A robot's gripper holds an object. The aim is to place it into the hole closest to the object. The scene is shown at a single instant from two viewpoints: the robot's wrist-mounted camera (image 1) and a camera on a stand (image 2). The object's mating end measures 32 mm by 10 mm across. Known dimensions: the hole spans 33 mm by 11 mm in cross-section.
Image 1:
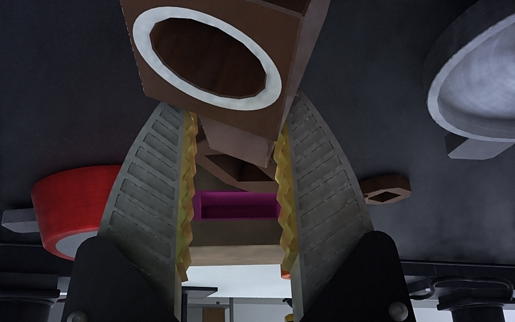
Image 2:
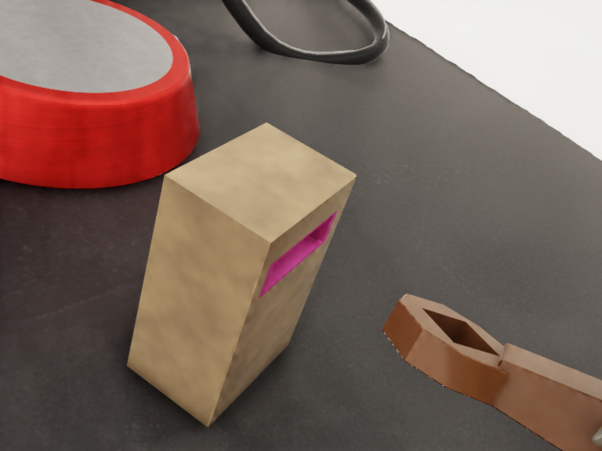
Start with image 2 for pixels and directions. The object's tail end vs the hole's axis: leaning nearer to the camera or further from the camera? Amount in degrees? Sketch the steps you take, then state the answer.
If it were straight, the object would be seen about 85° from end-on
It's seen about 85° from end-on
Its tail end leans 85 - 85 = 0°
Answer: 0°

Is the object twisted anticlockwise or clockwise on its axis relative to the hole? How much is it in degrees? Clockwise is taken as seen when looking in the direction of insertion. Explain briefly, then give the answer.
Across its leading end, its midline runs from (385, 325) to (402, 296)
Matched to the hole, that would run from (387, 323) to (400, 298)
So it's rolled about 22° clockwise
Answer: Clockwise, 22°

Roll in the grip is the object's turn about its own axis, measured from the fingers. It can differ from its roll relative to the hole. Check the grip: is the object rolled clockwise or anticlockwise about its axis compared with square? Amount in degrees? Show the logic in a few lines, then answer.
Across its leading end, its midline runs from (385, 325) to (402, 296)
Square in the fingers, that would run from (387, 323) to (400, 298)
So it's rolled about 22° clockwise
Answer: Clockwise, 22°

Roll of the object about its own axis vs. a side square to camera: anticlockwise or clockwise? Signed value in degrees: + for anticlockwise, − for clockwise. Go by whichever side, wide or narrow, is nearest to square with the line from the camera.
17
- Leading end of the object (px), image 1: (242, 175)
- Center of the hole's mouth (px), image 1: (240, 204)
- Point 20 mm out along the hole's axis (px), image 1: (242, 187)
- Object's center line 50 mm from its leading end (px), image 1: (249, 106)
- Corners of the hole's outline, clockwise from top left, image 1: (199, 192), (280, 191), (281, 217), (199, 218)
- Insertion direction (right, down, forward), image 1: [-0.07, 0.39, 0.92]
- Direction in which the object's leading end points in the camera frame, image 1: [-0.06, 0.39, 0.92]
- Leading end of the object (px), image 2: (394, 311)
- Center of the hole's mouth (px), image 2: (300, 252)
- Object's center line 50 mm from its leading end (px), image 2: (559, 415)
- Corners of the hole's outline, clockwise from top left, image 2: (274, 263), (332, 215), (322, 242), (264, 292)
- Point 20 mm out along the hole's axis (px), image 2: (357, 288)
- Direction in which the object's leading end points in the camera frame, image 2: [-0.82, -0.50, 0.27]
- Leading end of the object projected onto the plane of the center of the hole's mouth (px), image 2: (301, 251)
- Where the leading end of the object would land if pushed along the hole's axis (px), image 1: (239, 204)
